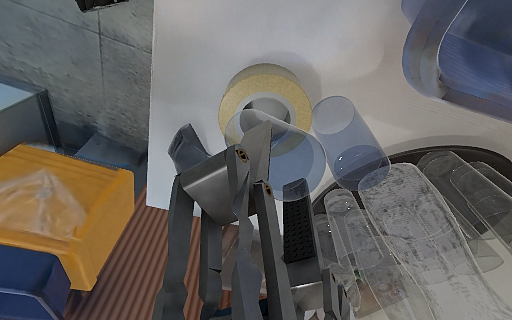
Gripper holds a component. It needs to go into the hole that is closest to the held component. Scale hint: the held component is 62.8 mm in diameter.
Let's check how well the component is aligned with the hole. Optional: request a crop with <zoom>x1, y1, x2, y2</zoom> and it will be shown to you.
<zoom>130, 40, 350, 260</zoom>
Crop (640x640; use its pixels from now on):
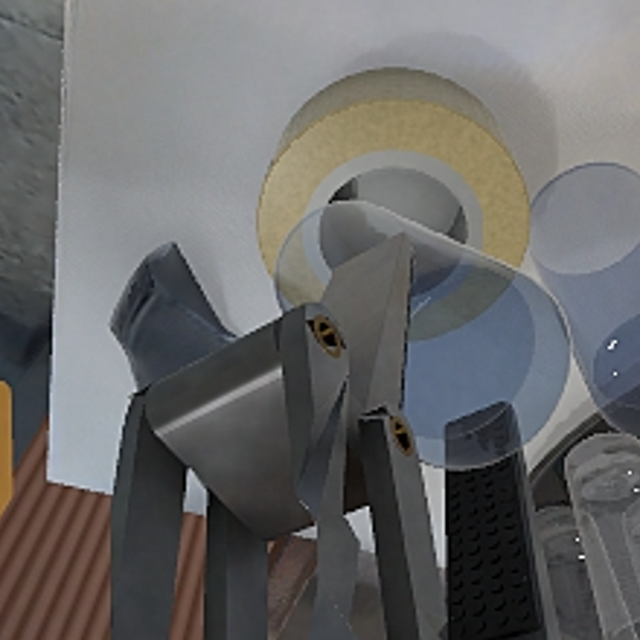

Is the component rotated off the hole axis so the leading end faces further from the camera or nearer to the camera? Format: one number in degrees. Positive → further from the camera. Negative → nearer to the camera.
21

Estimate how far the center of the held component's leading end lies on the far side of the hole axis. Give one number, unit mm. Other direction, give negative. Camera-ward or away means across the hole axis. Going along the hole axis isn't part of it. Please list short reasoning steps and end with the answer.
Leading end at (348, 276), hole at (392, 238)
Gap along the axis ≈ 17.7 mm
Pushed straight in, it lands at (349, 254)
Its miss has a component of 17.8 px further from the camera
Scale that way ≈ 2.01 px/mm
Offset = 17.8 / 2.01 = 8.9 mm
Final answer: 8.9

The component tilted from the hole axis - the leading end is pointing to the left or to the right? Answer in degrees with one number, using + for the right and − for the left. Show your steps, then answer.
Leading end at (348, 276)
50 mm back along its center line: (386, 305)
If it were straight, that would be at (342, 352)
The difference has a component of 43.6 px to the right
At about 2.85 px/mm, that's 43.6 / 2.85 = 15.3 mm
Its rear end leans asin(15.3 / 50) = 18° that way, so its leading end points to the left
Final answer: -18

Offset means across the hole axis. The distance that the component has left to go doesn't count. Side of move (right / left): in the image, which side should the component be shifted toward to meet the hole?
Right

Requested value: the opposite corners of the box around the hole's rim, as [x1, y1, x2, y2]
[318, 167, 467, 299]

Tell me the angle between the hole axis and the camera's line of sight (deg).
29

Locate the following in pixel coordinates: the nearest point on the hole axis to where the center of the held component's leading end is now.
(393, 259)
